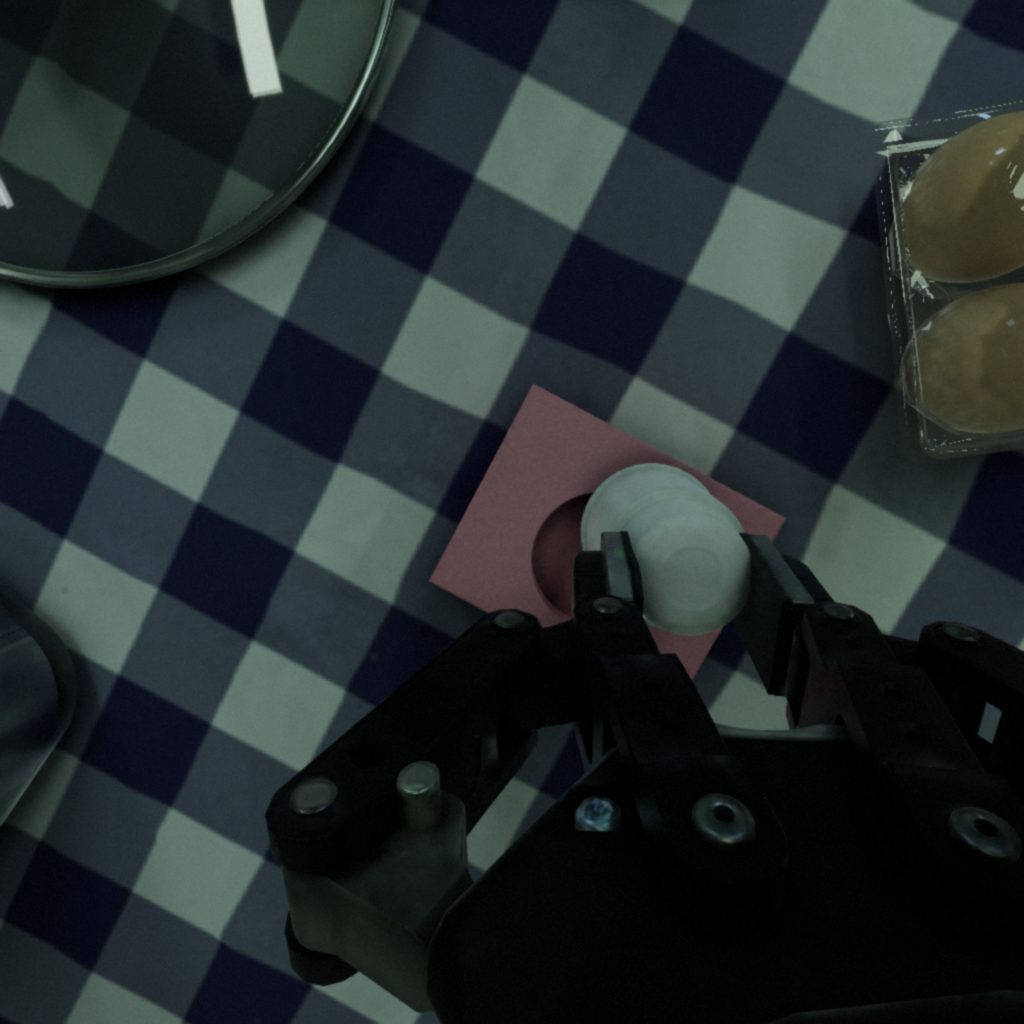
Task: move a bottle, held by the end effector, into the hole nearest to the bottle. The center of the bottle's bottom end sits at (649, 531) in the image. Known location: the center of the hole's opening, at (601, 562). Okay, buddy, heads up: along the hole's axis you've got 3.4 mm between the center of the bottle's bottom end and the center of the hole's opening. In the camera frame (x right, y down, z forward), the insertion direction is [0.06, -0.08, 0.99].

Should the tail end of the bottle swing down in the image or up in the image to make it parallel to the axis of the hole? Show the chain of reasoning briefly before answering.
Leading end at (649, 531)
50 mm back along its center line: (676, 560)
If it were straight, that would be at (677, 553)
The difference has a component of 7.3 px down in the image
At about 3.89 px/mm, that's 7.3 / 3.89 = 1.9 mm
Its tail end leans asin(1.9 / 50) = 2° that way, so its leading end points up in the image
Answer: up

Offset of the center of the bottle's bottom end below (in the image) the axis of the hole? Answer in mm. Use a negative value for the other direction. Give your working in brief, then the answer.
Leading end at (649, 531), hole at (601, 562)
Gap along the axis ≈ 3.4 mm
Pushed straight in, it lands at (648, 530)
Its miss has a component of 31.5 px up in the image
Scale that way ≈ 2.96 px/mm
Offset = 31.5 / 2.96 = 10.6 mm
Answer: -10.6

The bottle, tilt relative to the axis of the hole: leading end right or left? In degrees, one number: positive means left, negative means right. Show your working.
Leading end at (649, 531)
50 mm back along its center line: (676, 560)
If it were straight, that would be at (677, 553)
The difference has a component of 0.4 px left
At about 3.97 px/mm, that's 0.4 / 3.97 = 0.1 mm
Its tail end leans asin(0.1 / 50) = 0° that way
Answer: 0

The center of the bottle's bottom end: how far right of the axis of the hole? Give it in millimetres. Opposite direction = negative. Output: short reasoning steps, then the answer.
Leading end at (649, 531), hole at (601, 562)
Gap along the axis ≈ 3.4 mm
Pushed straight in, it lands at (648, 530)
Its miss has a component of 46.7 px right
Scale that way ≈ 3.01 px/mm
Offset = 46.7 / 3.01 = 15.5 mm
Answer: 15.5
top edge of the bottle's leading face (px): (651, 463)
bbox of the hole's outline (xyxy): [531, 492, 672, 630]
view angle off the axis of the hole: 10°
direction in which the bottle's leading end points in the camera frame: [0.07, -0.12, 0.99]
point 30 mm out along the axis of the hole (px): (608, 577)
